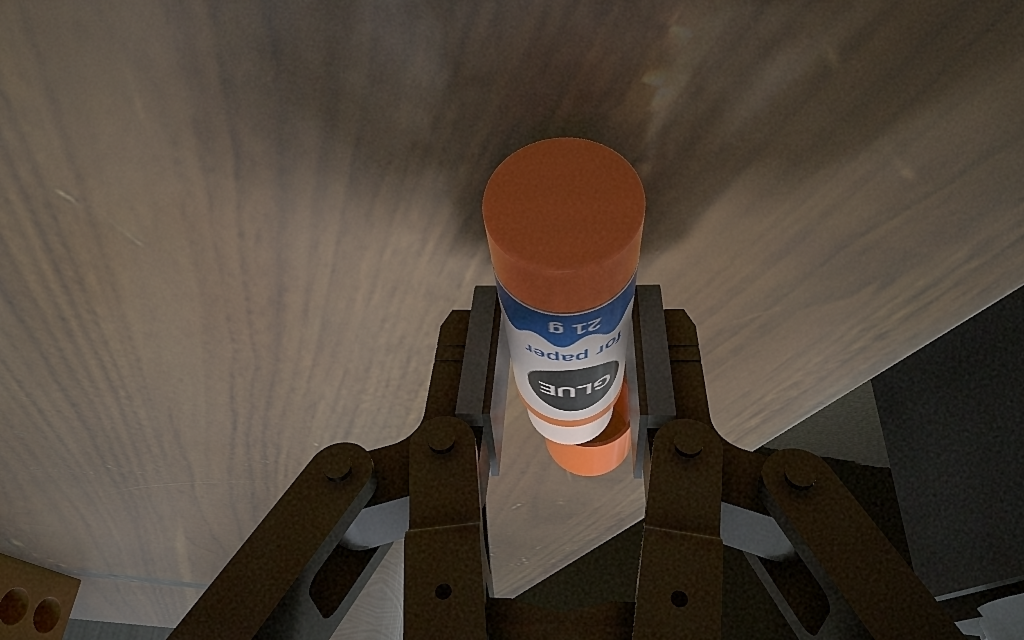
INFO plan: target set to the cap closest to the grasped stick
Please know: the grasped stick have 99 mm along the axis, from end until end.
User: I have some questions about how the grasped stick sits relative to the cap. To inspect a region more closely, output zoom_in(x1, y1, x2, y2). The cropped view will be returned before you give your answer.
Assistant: zoom_in(400, 180, 710, 490)
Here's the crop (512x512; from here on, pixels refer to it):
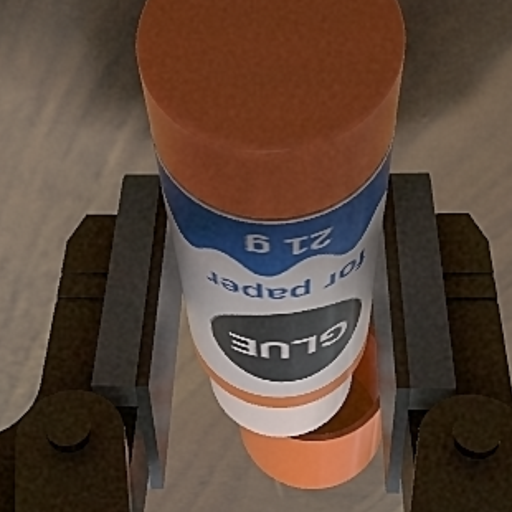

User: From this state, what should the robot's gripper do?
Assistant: Tilt the grasped stick's rear end 5.0° farther from the camera, pivoting on its leading end. Move the grasped stick 5.5 mm right and 2.2 mm farther from the camera. Then push it straight in.
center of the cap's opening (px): (312, 367)
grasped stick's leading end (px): (280, 368)
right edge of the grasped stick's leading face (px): (352, 369)
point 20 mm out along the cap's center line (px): (313, 315)
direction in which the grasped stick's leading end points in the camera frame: [0.08, 0.45, 0.89]
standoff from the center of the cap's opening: 4.2 mm
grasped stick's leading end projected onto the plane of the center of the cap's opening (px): (280, 378)
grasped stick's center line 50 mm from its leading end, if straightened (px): (276, 214)
